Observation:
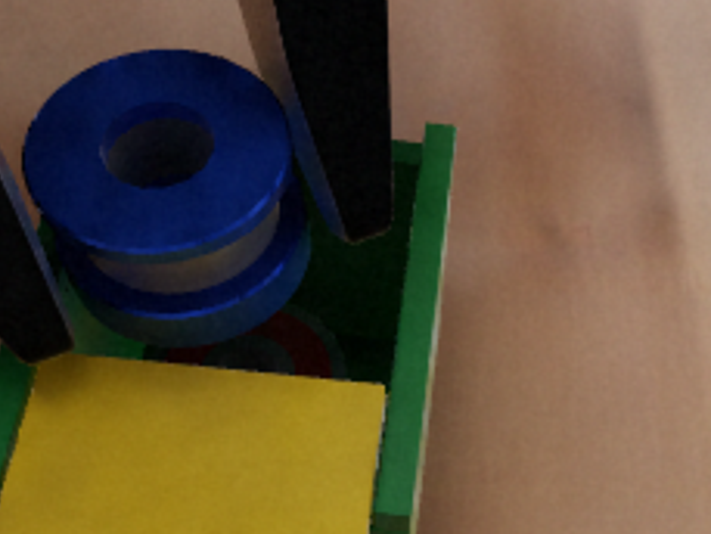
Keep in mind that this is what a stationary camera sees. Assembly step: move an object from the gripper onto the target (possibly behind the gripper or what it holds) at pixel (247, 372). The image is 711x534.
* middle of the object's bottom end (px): (191, 248)
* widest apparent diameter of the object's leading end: 245 px
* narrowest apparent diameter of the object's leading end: 191 px
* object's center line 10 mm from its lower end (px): (168, 176)
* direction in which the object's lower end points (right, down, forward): [-0.10, 0.50, 0.86]
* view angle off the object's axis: 36°
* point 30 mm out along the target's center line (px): (226, 170)
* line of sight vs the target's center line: 33°
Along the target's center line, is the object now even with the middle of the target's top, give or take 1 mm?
no
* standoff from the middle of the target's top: 21 mm
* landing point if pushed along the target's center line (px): (211, 382)
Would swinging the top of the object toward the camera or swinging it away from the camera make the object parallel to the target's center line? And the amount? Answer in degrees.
away, 2°
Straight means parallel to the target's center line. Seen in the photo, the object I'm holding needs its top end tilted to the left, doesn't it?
No
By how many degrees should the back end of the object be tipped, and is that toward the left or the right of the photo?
5°, toward the right.
